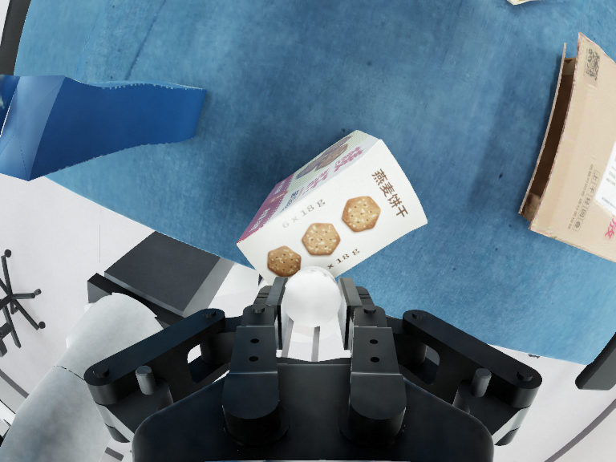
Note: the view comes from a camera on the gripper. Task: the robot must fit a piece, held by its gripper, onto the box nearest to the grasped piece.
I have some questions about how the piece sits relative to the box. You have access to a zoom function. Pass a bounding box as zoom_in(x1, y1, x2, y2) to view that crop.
zoom_in(230, 190, 410, 370)
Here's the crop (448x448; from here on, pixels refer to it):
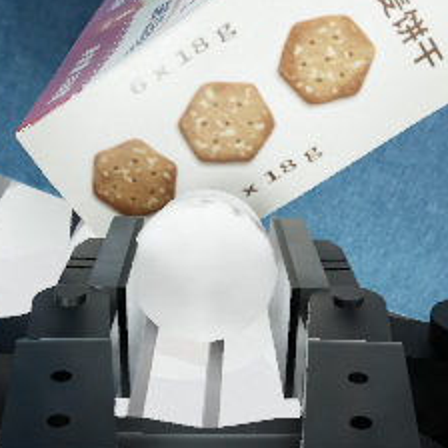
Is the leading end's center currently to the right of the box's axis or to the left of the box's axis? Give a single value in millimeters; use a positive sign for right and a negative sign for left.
4.4
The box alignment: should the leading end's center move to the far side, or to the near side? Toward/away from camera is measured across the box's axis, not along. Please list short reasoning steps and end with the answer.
Leading end at [207, 246], box at [199, 142]
Gap along the axis ≈ 8.5 mm
Pushed straight on, it lands at [209, 226]
Its miss has a component of 81.8 px to the far side
Scale that way ≈ 4.0 px/mm
Offset = 81.8 / 4.0 = 20.4 mm
Answer: Near side
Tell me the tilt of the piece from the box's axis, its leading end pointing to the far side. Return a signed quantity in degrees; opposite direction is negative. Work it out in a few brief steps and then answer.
Leading end at [207, 246]
20 mm back along its center line: [203, 272]
If it were straight, that would be at [201, 303]
The difference has a component of 27.6 px to the near side
At about 4.17 px/mm, that's 27.6 / 4.17 = 6.6 mm
Its back end leans asin(6.6 / 20) = 19° that way, so its leading end points to the far side
Answer: 19
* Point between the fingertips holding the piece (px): [208, 272]
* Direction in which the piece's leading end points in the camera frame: [0.06, -0.05, 1.00]
